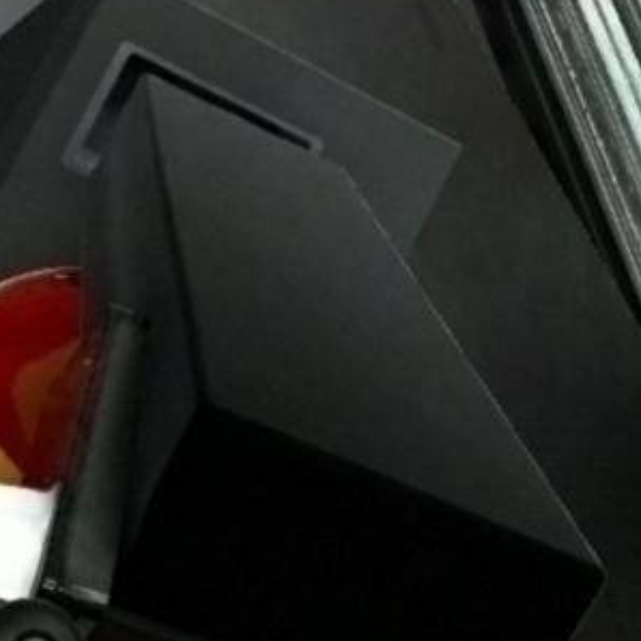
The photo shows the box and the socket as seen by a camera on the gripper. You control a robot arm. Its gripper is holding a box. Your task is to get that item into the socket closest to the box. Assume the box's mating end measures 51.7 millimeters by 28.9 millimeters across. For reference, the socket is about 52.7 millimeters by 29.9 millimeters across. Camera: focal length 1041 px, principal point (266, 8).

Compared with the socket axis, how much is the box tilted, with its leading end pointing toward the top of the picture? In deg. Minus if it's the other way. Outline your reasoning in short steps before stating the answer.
Leading end at (216, 175)
50 mm back along its center line: (246, 276)
If it were straight, that would be at (279, 247)
The difference has a component of 26.7 px toward the bottom of the picture
At about 5.46 px/mm, that's 26.7 / 5.46 = 4.9 mm
Its back end leans asin(4.9 / 50) = 6° that way, so its leading end points toward the top of the picture
=> +6
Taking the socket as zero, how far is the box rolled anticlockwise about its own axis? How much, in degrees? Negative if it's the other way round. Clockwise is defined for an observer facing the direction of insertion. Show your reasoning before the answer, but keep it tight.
Across its leading end, its midline runs from (112, 126) to (315, 221)
Matched to the socket, that would run from (114, 124) to (313, 223)
So it's rolled about 1° anticlockwise
=> +1
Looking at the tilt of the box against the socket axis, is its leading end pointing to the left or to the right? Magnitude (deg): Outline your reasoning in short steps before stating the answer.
Leading end at (216, 175)
50 mm back along its center line: (246, 276)
If it were straight, that would be at (279, 247)
The difference has a component of 32.0 px to the left
At about 5.46 px/mm, that's 32.0 / 5.46 = 5.9 mm
Its back end leans asin(5.9 / 50) = 7° that way, so its leading end points to the right
=> 7 deg right
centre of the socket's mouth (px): (196, 152)
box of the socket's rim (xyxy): [71, 50, 313, 248]
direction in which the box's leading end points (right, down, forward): [-0.15, -0.20, 0.97]
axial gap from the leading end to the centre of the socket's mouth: 24.7 mm
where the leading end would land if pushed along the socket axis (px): (193, 149)
